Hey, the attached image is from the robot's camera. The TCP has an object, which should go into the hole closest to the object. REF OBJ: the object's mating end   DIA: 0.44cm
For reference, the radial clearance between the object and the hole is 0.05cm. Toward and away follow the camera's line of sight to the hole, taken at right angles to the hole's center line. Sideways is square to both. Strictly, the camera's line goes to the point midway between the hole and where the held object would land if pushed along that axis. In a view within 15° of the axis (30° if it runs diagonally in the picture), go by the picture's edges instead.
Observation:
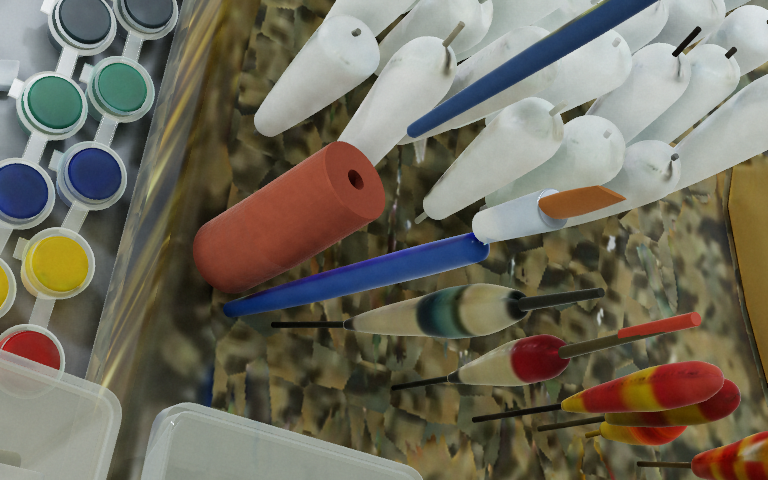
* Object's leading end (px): [408, 133]
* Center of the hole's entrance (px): [355, 179]
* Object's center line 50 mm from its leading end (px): [582, 27]
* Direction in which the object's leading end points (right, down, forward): [-0.70, 0.38, 0.61]
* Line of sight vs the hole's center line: 58°
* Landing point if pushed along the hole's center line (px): [349, 170]
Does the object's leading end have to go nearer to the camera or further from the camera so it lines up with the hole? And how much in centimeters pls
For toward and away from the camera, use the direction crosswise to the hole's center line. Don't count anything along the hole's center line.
Further, 0.03 cm
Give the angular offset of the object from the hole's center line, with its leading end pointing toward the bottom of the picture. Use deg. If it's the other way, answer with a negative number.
-1
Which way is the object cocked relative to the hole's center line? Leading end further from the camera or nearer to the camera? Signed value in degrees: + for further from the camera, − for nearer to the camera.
5
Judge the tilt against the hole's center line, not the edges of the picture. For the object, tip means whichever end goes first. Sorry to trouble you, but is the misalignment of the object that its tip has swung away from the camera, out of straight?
Yes
